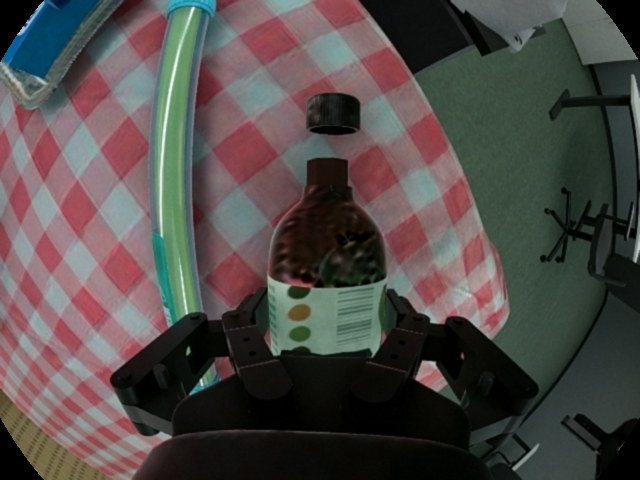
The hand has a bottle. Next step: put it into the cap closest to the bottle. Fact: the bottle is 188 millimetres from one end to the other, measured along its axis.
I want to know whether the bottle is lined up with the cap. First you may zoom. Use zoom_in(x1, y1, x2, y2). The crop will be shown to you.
zoom_in(190, 80, 450, 340)
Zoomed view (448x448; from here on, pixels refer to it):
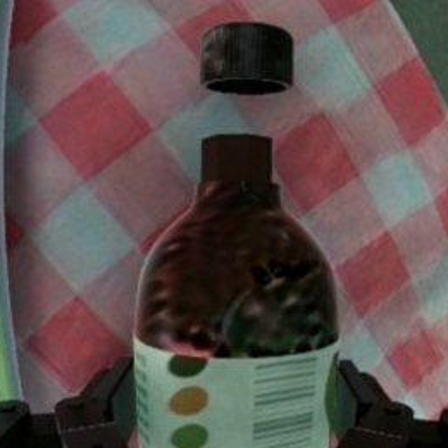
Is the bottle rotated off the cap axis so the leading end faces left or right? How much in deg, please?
Left, 0.8 degrees
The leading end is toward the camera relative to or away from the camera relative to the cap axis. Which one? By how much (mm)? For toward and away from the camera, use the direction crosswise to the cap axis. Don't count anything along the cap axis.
Unclear from this view: probably between 1.0 mm toward and 11.0 mm away. A closer look or another angle would help.
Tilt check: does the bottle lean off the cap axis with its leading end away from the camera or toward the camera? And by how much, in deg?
Away, 7.7 degrees
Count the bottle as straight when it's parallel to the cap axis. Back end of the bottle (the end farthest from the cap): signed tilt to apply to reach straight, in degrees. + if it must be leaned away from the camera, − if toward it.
7.7°
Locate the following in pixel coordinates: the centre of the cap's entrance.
(246, 87)
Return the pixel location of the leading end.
(238, 140)
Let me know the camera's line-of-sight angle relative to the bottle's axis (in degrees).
78.2 degrees
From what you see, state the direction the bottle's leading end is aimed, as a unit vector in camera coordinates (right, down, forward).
[0.01, -0.99, -0.10]
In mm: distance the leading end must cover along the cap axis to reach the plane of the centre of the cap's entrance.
16.5 mm
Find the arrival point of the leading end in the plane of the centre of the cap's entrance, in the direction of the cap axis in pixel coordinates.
(239, 89)
